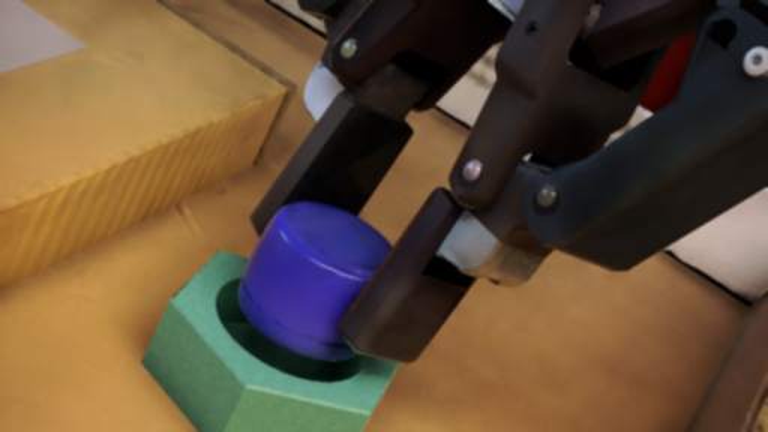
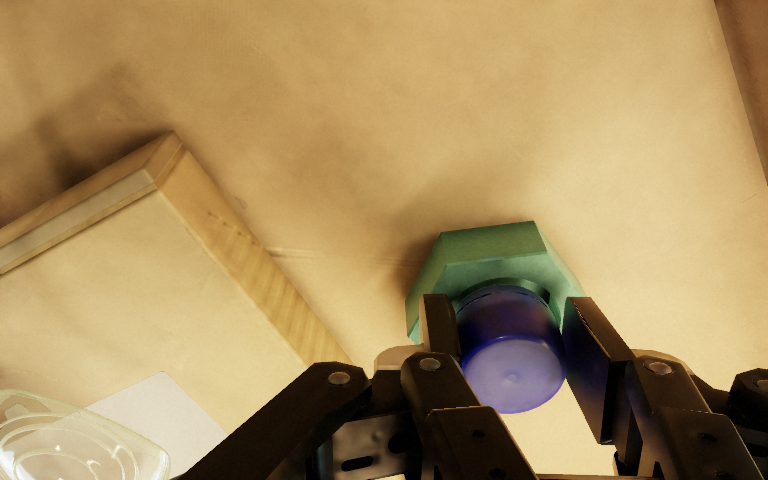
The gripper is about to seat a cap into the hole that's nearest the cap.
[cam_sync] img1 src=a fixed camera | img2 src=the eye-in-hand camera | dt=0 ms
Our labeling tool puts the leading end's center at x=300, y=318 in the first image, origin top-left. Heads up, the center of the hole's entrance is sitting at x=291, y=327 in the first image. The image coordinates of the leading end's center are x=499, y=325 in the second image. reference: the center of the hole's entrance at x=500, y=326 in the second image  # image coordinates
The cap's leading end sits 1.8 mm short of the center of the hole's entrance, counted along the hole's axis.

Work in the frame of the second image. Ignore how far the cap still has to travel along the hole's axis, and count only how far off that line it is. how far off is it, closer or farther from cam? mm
closer, 2.2 mm
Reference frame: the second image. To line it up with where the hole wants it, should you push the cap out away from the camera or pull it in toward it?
Push out
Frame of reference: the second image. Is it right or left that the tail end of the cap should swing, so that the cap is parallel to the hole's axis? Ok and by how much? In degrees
1 degree right
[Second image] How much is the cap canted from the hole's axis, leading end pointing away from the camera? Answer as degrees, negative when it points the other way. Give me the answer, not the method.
1
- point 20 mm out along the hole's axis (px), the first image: x=329, y=254
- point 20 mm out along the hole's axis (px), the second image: x=513, y=374
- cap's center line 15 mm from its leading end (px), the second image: x=507, y=360
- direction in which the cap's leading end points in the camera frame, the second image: [0.01, -0.51, 0.86]
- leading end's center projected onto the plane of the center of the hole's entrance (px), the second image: x=498, y=321
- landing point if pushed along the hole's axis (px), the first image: x=297, y=325
